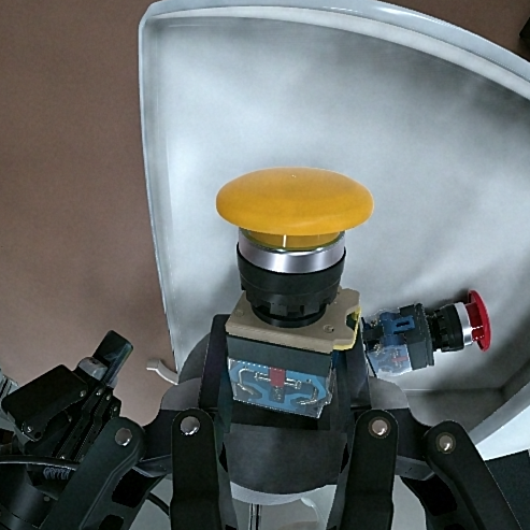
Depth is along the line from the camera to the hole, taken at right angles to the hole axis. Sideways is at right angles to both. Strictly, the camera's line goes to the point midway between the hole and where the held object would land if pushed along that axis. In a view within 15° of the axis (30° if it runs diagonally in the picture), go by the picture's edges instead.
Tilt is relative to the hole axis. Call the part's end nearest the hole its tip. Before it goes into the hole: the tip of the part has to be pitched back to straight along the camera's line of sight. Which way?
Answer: Away from the lens
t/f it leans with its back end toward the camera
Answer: false
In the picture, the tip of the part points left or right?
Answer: right
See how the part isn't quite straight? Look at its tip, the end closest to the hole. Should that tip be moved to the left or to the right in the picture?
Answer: Left
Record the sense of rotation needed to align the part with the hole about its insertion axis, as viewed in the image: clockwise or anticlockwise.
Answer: anticlockwise
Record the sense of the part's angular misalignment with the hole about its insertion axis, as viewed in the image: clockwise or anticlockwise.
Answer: clockwise
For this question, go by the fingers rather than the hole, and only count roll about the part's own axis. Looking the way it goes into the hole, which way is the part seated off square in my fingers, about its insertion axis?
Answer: Clockwise
